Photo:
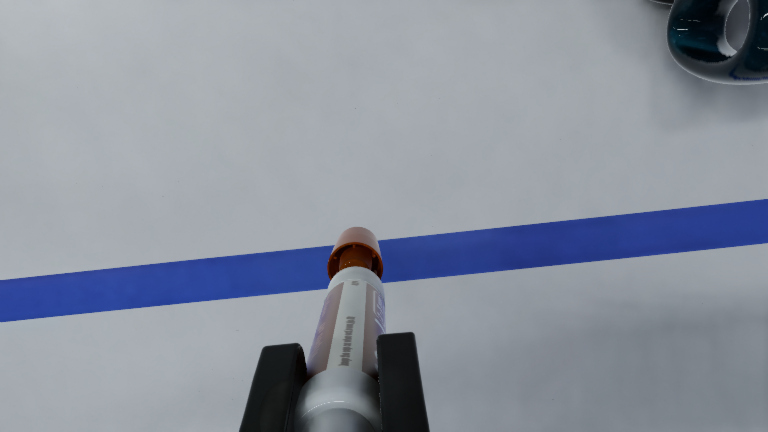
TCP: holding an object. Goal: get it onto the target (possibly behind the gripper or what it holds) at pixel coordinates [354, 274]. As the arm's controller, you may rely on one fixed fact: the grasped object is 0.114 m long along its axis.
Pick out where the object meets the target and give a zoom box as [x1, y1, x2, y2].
[260, 240, 410, 390]
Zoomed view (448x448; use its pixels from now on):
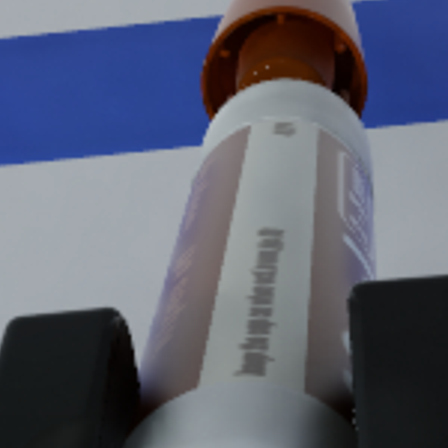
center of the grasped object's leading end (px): (286, 161)
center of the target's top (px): (282, 104)
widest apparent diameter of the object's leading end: 170 px
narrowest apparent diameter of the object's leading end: 164 px
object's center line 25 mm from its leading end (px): (278, 234)
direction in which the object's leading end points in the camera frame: [-0.02, -0.14, 0.99]
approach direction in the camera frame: [0.00, -0.28, 0.96]
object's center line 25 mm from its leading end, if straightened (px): (274, 271)
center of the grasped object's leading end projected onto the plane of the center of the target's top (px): (289, 137)
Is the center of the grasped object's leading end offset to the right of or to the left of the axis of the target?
right
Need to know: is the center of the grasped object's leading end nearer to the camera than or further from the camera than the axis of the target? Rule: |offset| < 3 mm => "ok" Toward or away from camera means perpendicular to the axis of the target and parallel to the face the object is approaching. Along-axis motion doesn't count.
further
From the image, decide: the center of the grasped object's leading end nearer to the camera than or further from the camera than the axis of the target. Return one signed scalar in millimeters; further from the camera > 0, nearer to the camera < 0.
3.7
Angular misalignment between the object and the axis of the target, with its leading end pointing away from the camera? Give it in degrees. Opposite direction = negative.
8
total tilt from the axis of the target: 8°
